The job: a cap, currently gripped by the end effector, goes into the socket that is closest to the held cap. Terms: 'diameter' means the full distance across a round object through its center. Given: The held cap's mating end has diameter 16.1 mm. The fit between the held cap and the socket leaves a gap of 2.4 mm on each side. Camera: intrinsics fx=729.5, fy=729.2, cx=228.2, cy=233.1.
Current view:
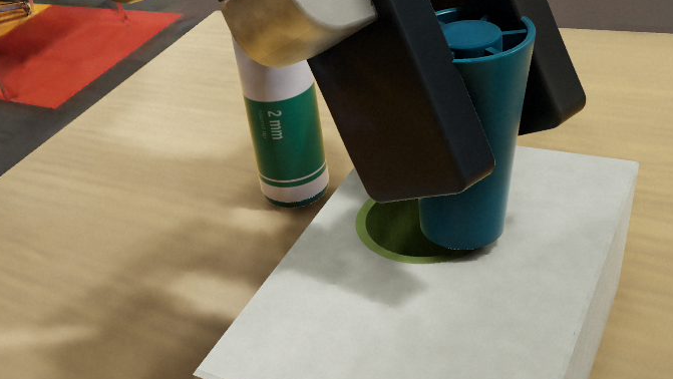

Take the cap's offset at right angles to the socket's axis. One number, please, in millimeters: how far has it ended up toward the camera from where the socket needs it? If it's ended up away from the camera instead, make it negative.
+5.1 mm
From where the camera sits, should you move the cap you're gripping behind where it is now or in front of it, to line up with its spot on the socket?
Behind
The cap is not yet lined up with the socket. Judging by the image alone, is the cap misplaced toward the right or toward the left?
Toward the right
